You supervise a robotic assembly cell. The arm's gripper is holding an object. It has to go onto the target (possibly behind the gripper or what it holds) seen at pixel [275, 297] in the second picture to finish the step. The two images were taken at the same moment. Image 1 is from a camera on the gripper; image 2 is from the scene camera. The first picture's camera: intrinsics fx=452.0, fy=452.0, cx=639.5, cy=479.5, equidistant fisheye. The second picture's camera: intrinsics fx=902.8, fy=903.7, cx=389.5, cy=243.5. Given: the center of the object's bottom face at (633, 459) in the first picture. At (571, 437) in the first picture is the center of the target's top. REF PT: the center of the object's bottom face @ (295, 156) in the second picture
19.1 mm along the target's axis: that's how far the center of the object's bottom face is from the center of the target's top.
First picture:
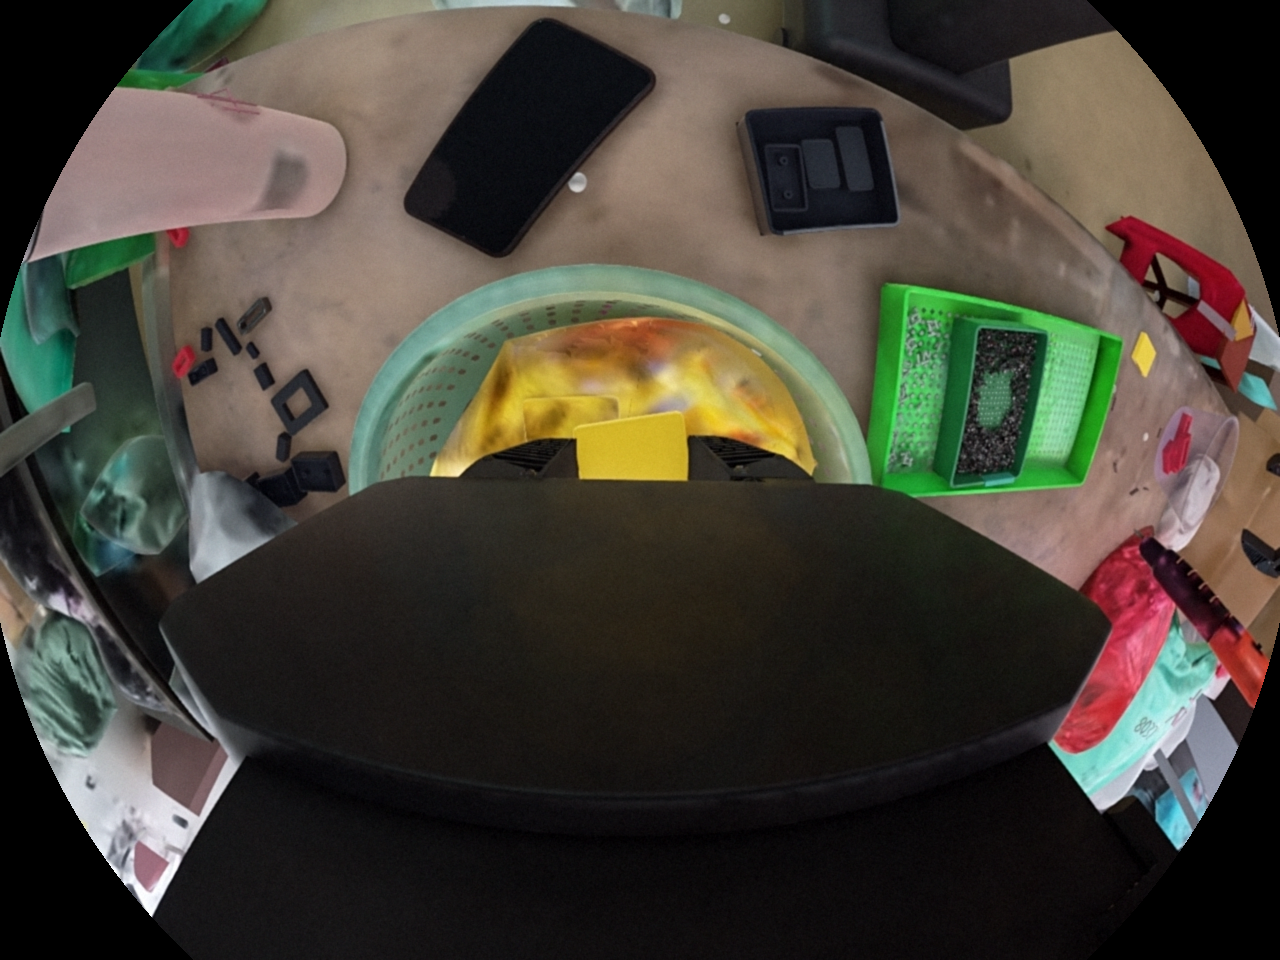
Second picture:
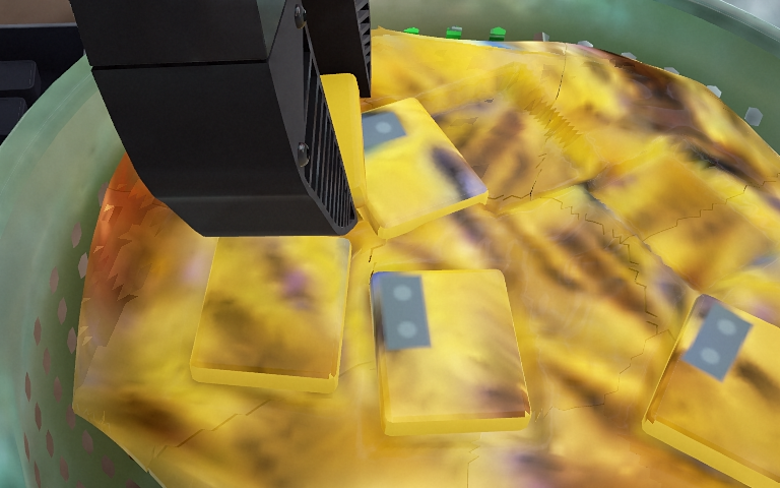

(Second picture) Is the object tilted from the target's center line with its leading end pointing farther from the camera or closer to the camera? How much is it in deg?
closer, 2°
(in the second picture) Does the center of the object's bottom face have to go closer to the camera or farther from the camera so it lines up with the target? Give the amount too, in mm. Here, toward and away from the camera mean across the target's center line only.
closer, 25.5 mm
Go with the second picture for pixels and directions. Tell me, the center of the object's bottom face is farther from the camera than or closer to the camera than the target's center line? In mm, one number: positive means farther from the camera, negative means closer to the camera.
25.5
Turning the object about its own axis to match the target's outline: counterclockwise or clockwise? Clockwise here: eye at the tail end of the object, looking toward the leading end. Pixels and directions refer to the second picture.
clockwise
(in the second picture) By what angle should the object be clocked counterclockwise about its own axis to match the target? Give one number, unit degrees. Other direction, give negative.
-7
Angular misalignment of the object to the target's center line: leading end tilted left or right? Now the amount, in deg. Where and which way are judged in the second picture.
right, 15°
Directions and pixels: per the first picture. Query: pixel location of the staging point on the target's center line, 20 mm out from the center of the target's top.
(564, 459)
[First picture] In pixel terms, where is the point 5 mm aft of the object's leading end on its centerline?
(633, 462)
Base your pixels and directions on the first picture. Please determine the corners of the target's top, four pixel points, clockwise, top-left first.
(520, 403), (618, 399), (621, 470), (529, 472)
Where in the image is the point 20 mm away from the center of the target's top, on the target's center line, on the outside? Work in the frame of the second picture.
(273, 242)
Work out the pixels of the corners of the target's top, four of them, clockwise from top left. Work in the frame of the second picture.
(219, 223), (352, 236), (337, 380), (187, 367)
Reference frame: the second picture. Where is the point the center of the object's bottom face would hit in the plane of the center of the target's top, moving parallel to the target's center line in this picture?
(295, 211)
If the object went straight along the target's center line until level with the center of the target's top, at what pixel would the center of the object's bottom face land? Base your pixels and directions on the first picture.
(634, 439)
